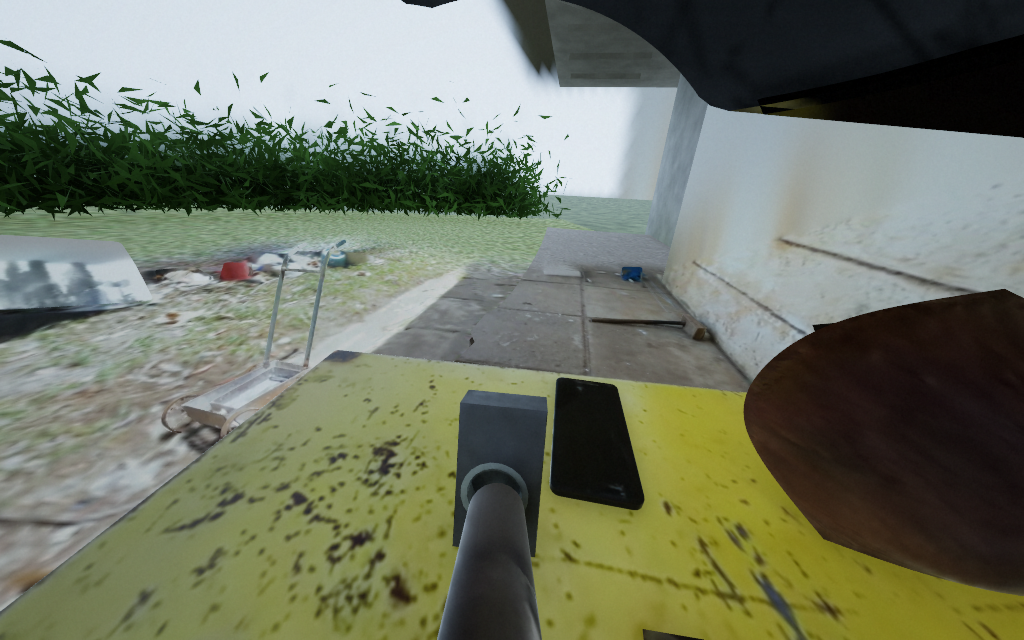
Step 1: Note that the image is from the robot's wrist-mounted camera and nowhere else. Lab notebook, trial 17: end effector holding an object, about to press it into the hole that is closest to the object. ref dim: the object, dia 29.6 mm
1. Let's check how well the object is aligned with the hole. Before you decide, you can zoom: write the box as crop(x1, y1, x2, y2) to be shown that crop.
crop(400, 390, 650, 640)
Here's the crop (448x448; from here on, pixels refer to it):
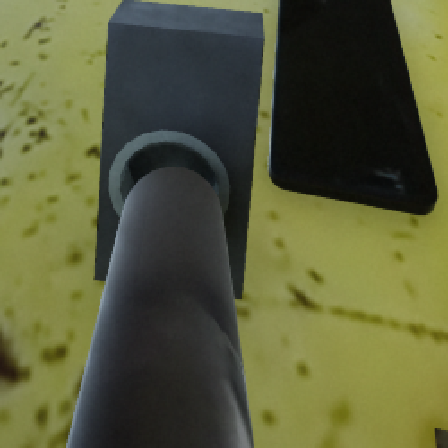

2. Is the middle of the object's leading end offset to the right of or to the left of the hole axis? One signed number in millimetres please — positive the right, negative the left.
2.9

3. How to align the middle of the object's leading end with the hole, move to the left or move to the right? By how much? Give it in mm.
2.9 mm left

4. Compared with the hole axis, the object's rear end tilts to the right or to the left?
right

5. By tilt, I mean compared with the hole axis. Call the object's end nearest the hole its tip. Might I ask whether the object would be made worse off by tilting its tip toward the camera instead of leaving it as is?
No

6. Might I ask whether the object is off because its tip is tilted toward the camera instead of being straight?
No

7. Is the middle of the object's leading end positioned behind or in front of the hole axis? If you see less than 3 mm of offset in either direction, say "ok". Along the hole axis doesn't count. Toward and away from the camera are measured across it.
behind

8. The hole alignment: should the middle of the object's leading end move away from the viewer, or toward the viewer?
toward

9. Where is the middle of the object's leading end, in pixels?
(172, 219)

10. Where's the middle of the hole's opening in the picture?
(168, 188)

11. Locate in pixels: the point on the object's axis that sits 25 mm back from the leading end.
(169, 269)

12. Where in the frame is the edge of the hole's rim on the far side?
(159, 232)

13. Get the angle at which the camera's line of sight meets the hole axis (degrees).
37

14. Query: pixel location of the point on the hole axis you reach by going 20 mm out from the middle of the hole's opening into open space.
(158, 238)

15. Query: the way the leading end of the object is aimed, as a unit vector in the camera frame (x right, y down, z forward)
[-0.03, 0.13, 0.99]

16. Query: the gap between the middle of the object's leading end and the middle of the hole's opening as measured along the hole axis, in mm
6.4

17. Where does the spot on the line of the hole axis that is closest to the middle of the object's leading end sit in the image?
(165, 202)

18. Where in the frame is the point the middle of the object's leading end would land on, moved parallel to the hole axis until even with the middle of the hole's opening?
(175, 204)

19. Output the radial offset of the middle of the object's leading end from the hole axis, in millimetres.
5.6
